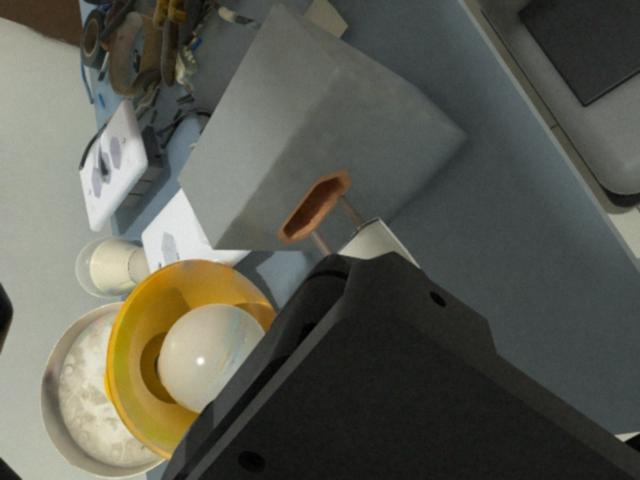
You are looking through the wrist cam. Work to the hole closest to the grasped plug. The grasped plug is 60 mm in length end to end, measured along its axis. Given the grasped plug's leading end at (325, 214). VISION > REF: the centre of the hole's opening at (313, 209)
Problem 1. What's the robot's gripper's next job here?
Tilt the grasped plug's rear end 2° to the left, pivoting on its leading end. Move the grasped plug 2.9 mm to the left and 5.5 mm away from the viewer. Then slide it straight in.
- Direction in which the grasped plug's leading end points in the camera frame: [-0.54, -0.72, 0.44]

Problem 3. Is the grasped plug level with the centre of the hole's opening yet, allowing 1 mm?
No
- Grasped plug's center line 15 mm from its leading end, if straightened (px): (344, 240)
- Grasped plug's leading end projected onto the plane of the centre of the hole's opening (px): (315, 200)
